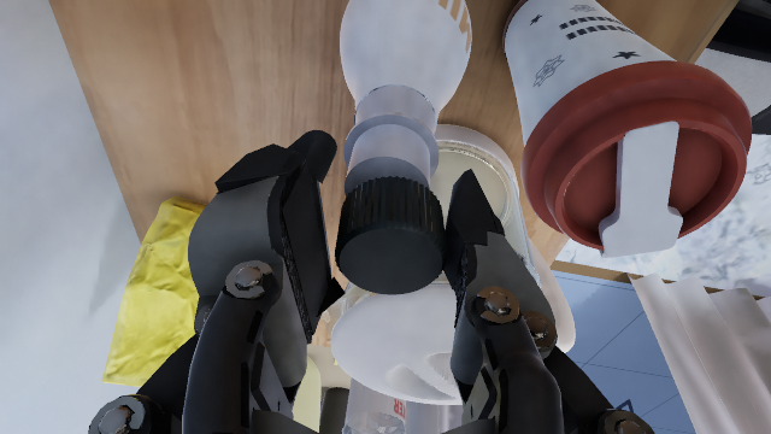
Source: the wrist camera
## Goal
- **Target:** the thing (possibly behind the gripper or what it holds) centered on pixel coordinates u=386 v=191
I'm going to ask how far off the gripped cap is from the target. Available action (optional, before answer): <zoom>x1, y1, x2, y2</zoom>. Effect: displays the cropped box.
<zoom>320, 110, 510, 300</zoom>
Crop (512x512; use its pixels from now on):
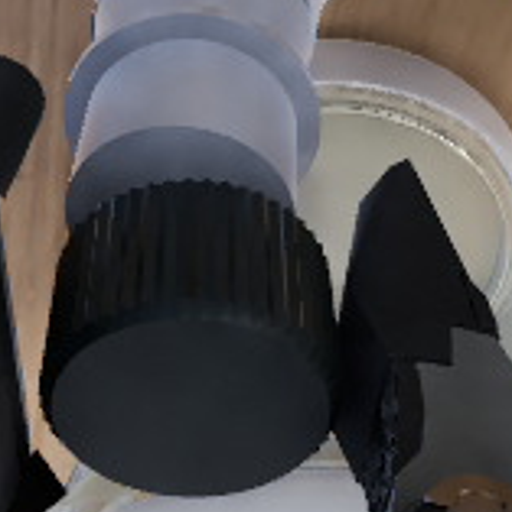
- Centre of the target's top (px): (179,221)
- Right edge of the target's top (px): (295,234)
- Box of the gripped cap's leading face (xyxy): [57, 177, 330, 375]
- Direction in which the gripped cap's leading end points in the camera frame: [0.03, -0.69, 0.72]
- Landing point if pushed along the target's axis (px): (194,268)
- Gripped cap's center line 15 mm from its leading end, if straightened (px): (182,382)

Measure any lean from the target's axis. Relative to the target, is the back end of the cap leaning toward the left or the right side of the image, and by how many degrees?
Toward the right side, 3 degrees

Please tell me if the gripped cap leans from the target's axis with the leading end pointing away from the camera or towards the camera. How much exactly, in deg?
0 degrees

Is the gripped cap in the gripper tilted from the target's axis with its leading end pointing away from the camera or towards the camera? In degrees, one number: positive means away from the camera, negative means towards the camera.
0

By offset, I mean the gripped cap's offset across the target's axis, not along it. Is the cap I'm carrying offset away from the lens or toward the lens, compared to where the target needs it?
It's offset away from the lens.

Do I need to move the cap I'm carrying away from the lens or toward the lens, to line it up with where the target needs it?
I need to move it toward the lens.
